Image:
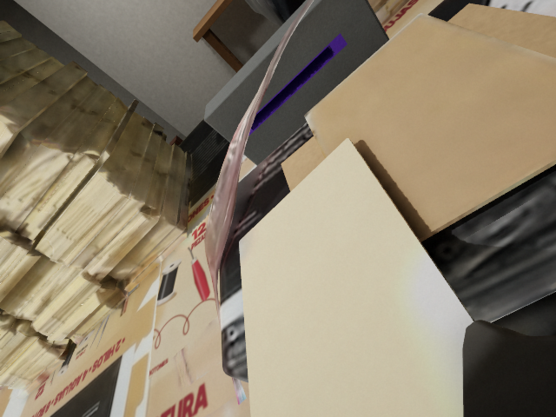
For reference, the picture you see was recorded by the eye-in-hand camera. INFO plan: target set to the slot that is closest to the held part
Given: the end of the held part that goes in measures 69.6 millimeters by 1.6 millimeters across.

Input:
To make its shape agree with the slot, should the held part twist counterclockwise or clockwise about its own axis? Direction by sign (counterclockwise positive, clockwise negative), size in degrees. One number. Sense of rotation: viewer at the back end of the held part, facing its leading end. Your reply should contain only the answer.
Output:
-6
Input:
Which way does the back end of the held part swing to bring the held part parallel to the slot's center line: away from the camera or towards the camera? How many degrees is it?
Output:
1° towards
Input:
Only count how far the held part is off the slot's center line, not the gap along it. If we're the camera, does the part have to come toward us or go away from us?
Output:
toward us
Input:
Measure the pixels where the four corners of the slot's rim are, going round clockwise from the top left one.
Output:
x=246, y=124, x=329, y=45, x=335, y=53, x=253, y=130
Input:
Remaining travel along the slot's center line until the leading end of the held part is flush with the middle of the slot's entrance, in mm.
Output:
104.5 mm
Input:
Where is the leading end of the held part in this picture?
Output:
x=288, y=195
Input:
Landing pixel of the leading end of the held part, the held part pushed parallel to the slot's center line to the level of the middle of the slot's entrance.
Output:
x=265, y=105
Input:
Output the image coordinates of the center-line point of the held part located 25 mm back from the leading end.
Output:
x=300, y=235
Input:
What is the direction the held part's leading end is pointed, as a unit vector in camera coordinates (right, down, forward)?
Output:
[-0.14, -0.64, 0.76]
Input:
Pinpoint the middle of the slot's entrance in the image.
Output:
x=288, y=90
